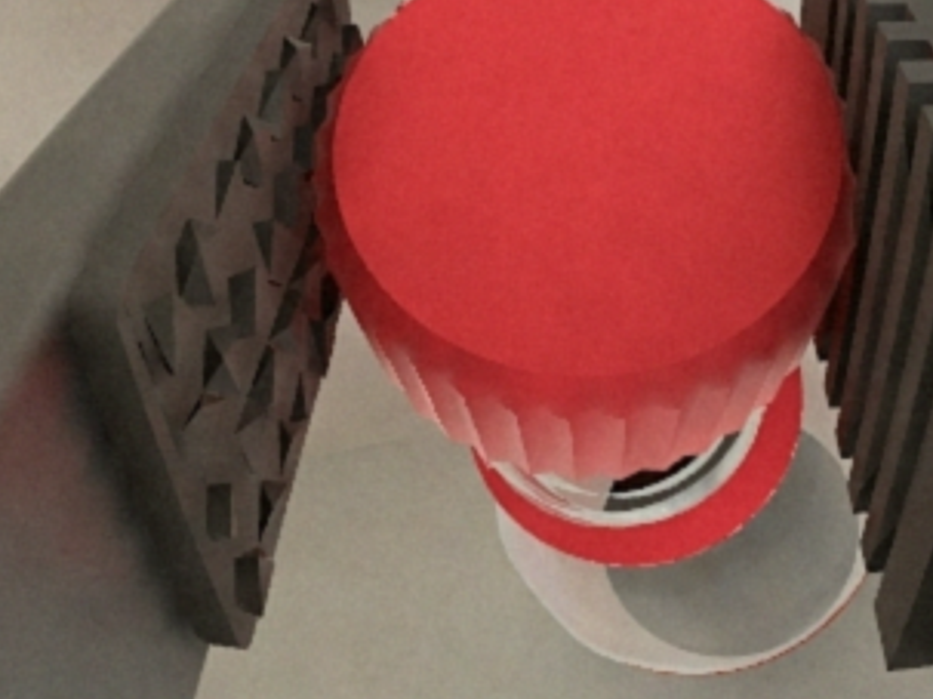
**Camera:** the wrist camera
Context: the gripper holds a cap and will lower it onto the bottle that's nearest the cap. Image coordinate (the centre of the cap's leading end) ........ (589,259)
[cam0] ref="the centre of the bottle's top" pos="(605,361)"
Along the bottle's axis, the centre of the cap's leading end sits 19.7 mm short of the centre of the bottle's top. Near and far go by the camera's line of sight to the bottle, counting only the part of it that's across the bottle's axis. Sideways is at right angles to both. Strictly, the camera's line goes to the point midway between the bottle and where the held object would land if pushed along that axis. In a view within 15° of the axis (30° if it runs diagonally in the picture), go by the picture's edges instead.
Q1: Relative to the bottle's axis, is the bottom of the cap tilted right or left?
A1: left
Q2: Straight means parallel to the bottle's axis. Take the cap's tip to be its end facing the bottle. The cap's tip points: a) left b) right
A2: a
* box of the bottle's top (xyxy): [458, 222, 758, 510]
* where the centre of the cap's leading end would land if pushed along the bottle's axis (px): (632,337)
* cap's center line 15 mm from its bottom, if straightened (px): (538,166)
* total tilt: 11°
